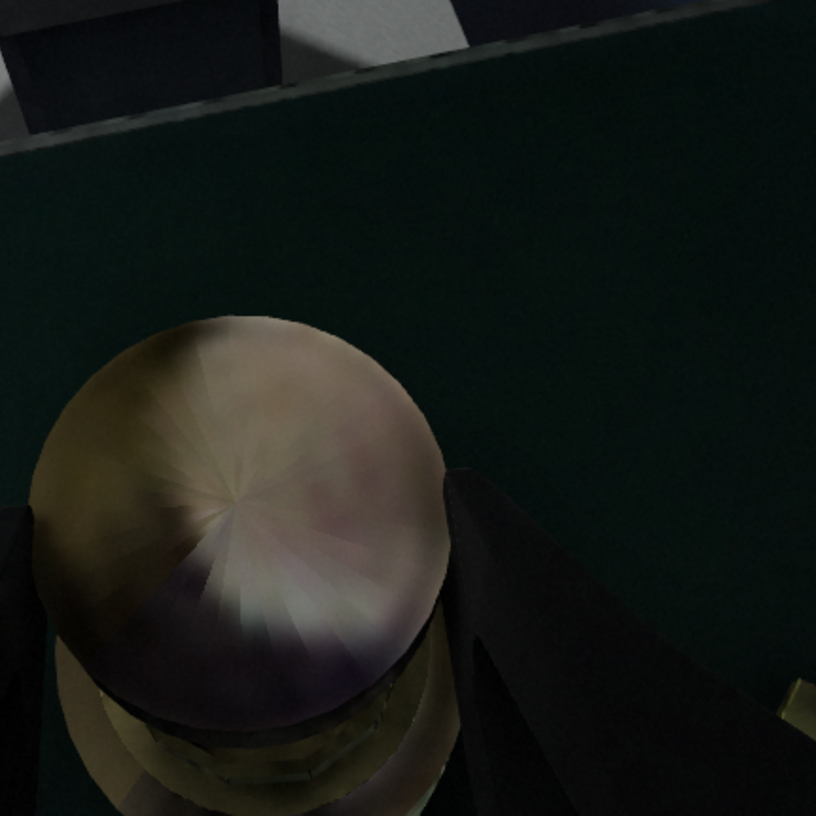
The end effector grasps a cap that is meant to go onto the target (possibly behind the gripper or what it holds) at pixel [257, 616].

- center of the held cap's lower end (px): (242, 532)
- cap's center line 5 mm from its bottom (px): (238, 515)
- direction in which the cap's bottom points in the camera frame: [0.10, 0.55, 0.83]
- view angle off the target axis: 15°
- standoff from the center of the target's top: 22.8 mm
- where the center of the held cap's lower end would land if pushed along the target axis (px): (256, 596)
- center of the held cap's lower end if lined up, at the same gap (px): (243, 554)
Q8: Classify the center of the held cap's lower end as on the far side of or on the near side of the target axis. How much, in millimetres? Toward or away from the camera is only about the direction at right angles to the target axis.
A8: 2.2 mm to the far side
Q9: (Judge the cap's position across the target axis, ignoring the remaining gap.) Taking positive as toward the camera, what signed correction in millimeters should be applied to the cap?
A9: +2.2 mm
